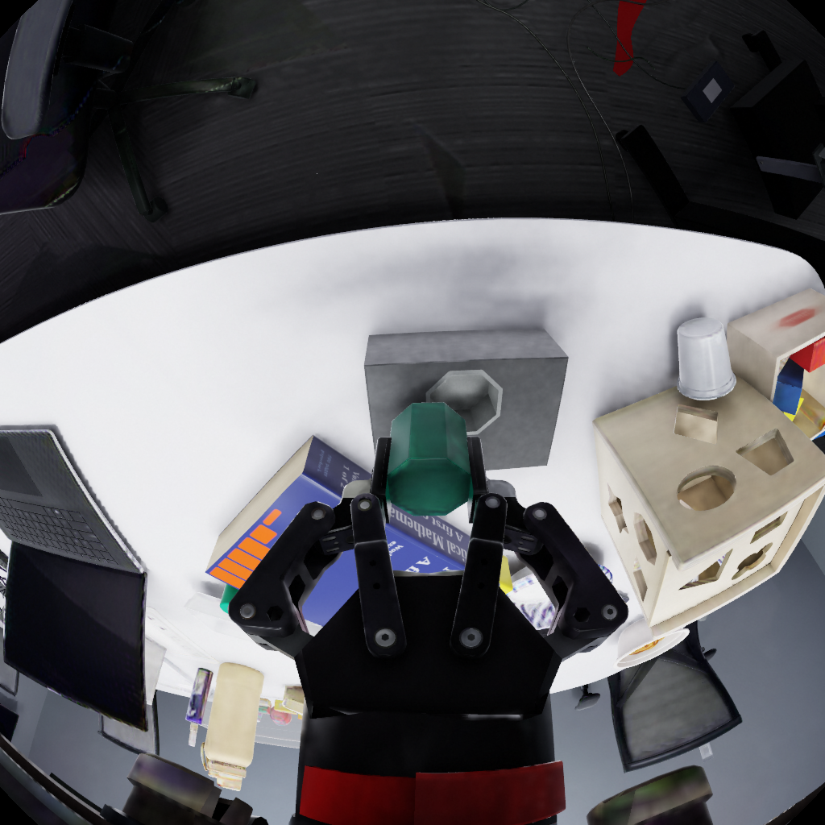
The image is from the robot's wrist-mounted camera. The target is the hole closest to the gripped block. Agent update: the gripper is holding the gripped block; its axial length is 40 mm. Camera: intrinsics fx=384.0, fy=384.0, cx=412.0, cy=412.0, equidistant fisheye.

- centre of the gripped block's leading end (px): x=428, y=431
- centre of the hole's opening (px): x=464, y=404
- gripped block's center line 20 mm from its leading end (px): x=429, y=458
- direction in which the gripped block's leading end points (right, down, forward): [0.02, -0.59, 0.80]
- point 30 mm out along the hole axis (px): x=473, y=436
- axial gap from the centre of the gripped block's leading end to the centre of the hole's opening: 23 mm
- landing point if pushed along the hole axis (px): x=425, y=407
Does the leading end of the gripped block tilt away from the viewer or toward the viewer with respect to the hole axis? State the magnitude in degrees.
toward, 2°
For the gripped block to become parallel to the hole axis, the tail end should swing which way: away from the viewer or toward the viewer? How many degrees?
toward, 2°
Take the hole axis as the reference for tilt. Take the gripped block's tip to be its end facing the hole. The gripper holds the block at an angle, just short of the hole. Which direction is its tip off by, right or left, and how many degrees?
Right, 4 degrees
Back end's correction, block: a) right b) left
a
